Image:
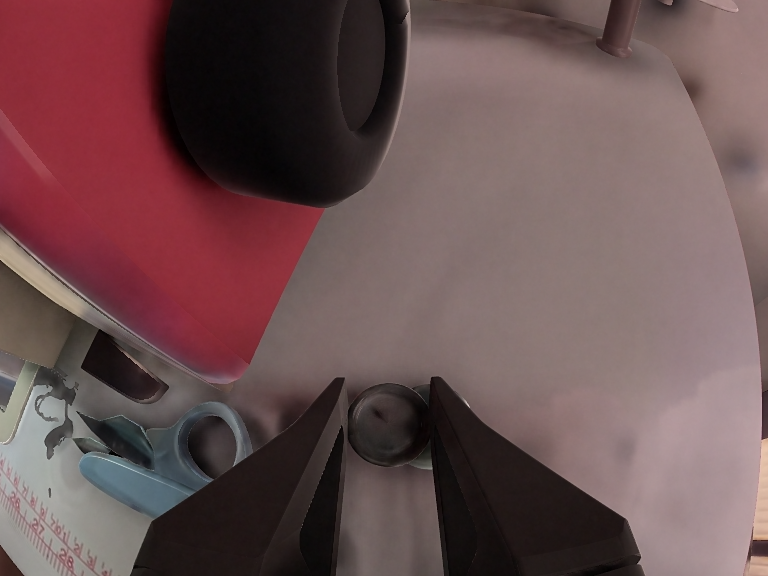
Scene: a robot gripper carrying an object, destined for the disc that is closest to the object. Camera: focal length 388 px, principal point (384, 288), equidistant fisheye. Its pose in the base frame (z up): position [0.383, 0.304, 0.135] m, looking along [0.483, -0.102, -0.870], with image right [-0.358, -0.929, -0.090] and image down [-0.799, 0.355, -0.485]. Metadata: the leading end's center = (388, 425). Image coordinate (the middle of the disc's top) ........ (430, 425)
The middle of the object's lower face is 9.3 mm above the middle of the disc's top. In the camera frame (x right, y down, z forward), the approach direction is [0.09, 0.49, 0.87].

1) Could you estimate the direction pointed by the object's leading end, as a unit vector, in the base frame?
[0.03, 0.06, -1.00]
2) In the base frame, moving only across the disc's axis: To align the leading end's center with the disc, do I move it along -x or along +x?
-x
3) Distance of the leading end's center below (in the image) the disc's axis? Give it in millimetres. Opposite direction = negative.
1.0
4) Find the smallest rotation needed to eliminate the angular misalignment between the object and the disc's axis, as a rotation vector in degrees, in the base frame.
[-4, 2, 0]
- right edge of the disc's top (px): (474, 423)
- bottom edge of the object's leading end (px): (388, 467)
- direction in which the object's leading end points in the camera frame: [0.02, 0.48, 0.87]
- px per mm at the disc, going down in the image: 2.9
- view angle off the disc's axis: 9°
